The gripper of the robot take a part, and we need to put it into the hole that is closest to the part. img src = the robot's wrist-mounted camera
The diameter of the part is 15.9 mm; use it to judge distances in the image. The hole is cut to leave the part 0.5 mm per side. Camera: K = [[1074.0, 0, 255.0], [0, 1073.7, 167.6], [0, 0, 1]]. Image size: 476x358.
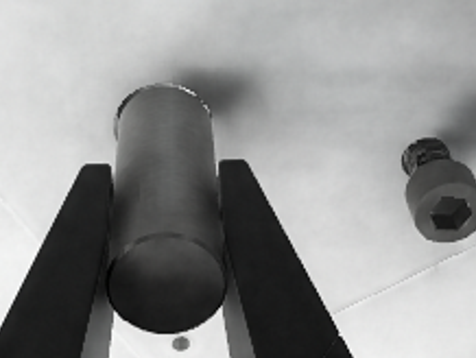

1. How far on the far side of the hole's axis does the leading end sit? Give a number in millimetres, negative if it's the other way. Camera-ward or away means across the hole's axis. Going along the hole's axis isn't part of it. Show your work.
Leading end at [165, 128], hole at [163, 127]
Gap along the axis ≈ 6.6 mm
Pushed straight in, it lands at [164, 109]
Its miss has a component of 17.5 px towards the camera
Scale that way ≈ 4.92 px/mm
Offset = 17.5 / 4.92 = 3.6 mm
Answer: -3.6

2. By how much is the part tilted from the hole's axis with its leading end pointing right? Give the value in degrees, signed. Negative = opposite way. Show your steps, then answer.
Leading end at [165, 128]
30 mm back along its center line: [166, 214]
If it were straight, that would be at [168, 229]
The difference has a component of 2.2 px left
At about 6.82 px/mm, that's 2.2 / 6.82 = 0.3 mm
Its back end leans asin(0.3 / 30) = 1° that way, so its leading end points right
Answer: 1

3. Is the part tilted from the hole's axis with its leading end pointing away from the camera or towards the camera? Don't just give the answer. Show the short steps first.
If it were straight, the part would be seen about 30° from end-on
It's seen about 25° from end-on
Its back end leans 30 - 25 = 5° towards the camera, so its leading end points away from the camera
Answer: away
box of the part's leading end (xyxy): [118, 85, 211, 169]
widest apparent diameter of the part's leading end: 94 px
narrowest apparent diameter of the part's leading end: 84 px
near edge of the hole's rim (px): [161, 83]
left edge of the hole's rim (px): [114, 128]
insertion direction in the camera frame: [-0.09, -0.53, 0.84]
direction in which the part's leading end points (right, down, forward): [-0.08, -0.45, 0.89]
